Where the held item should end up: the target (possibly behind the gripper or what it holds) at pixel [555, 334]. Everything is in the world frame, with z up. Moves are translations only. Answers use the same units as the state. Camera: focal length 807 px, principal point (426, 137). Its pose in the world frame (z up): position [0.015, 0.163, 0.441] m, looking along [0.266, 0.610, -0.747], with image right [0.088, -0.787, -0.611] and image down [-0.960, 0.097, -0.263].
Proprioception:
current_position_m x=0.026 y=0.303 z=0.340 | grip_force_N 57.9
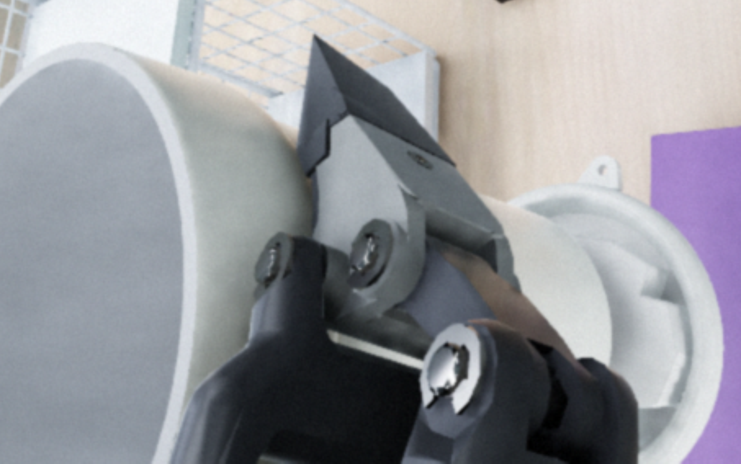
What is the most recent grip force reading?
57.9 N

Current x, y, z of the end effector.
x=0.026 y=0.303 z=0.340

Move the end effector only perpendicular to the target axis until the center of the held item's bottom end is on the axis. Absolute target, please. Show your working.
Now at x=0.026 y=0.303 z=0.340
Move by x=0.000 y=-0.010 z=0.000
x: 0.026 + 0.000 = 0.026
y: 0.303 - 0.010 = 0.293
z: 0.340 + 0.000 = 0.340
So: x=0.026 y=0.293 z=0.340
